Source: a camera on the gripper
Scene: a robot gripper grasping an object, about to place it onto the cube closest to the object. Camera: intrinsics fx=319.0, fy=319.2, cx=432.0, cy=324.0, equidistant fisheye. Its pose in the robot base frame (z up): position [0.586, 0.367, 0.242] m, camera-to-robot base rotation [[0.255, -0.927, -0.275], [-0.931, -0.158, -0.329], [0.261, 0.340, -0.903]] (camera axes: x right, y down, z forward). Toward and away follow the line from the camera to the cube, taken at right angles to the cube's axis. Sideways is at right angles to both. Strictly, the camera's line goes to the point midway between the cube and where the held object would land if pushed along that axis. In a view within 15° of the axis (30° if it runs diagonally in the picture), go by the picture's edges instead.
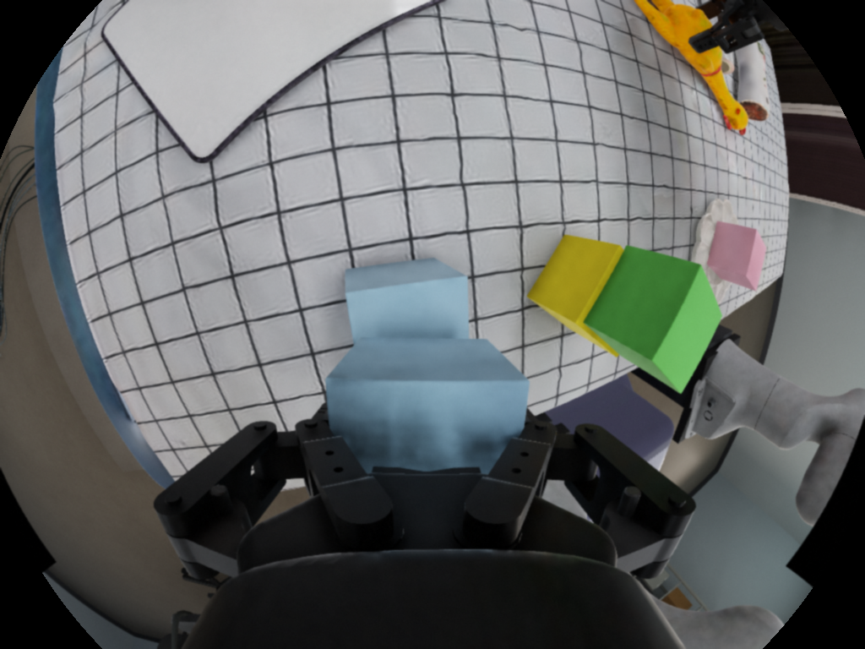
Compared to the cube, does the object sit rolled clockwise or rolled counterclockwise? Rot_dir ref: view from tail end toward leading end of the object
clockwise
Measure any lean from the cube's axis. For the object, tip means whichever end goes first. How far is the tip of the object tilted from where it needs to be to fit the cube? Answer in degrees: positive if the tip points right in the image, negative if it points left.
+7.3°
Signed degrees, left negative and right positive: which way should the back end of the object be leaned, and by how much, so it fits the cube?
+7.3°
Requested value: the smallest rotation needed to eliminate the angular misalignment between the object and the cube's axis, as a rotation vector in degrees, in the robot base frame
[15, -8, 0]
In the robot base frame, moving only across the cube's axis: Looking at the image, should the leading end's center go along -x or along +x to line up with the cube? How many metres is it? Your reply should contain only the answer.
0.0245 m +x
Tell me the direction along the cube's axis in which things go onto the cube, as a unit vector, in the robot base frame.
[0.00, 0.00, -1.00]
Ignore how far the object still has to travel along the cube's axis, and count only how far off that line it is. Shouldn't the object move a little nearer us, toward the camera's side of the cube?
Yes
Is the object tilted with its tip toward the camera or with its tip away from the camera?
It's tilted 15.3° with its tip away from the camera.
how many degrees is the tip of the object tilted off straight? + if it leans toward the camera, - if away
-15.3°
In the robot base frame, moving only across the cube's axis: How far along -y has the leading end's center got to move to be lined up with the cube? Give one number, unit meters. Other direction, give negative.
-0.0063
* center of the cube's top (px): [413, 341]
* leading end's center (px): [423, 398]
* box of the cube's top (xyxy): [344, 275, 471, 401]
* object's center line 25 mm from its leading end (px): [423, 417]
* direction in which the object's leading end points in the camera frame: [-0.04, -0.16, 0.99]
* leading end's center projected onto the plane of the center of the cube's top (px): [414, 378]
